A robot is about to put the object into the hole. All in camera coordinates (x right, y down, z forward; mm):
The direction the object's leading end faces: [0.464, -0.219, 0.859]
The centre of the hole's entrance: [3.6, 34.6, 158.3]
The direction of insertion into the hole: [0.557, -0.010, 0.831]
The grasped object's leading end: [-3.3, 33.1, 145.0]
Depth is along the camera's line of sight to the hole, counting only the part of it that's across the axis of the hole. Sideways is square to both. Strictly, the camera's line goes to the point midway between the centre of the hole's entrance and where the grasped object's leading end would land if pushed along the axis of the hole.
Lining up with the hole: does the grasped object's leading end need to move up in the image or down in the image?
Down
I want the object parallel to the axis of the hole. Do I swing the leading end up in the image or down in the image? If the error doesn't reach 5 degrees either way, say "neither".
Down
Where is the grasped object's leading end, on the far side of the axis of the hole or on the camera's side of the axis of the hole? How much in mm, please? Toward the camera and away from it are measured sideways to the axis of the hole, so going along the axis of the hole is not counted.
Camera's side, 2.1 mm
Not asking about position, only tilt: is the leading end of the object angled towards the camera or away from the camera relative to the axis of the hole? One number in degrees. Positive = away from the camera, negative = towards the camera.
0.3
